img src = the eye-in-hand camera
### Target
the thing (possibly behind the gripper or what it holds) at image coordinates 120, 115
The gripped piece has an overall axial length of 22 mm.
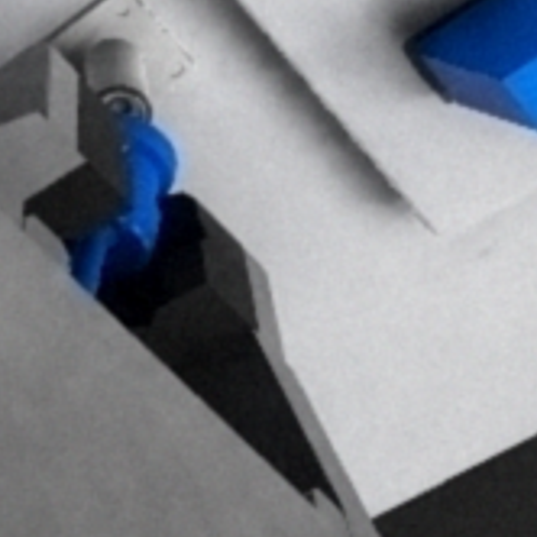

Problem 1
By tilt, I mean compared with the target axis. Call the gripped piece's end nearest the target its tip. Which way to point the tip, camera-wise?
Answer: Away from the camera.

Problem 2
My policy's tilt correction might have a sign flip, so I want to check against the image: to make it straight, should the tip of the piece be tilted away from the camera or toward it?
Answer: The tip should be tilted away from the camera.

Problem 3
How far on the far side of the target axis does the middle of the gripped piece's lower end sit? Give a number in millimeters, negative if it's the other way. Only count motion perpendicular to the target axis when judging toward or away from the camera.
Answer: +1

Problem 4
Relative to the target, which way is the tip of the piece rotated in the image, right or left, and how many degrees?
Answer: Right, 17 degrees

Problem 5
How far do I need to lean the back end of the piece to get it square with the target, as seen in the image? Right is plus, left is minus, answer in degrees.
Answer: 17°

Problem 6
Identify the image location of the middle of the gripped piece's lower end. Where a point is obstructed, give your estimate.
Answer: [120, 151]

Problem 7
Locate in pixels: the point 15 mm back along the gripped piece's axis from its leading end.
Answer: [92, 245]

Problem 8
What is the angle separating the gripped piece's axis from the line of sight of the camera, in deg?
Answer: 48

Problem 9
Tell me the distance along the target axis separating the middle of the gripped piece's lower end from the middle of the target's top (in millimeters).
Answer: 6

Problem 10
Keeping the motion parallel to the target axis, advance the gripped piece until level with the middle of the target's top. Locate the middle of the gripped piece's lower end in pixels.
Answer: [117, 125]

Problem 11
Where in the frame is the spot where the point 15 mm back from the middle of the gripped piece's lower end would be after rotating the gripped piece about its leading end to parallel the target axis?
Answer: [128, 221]
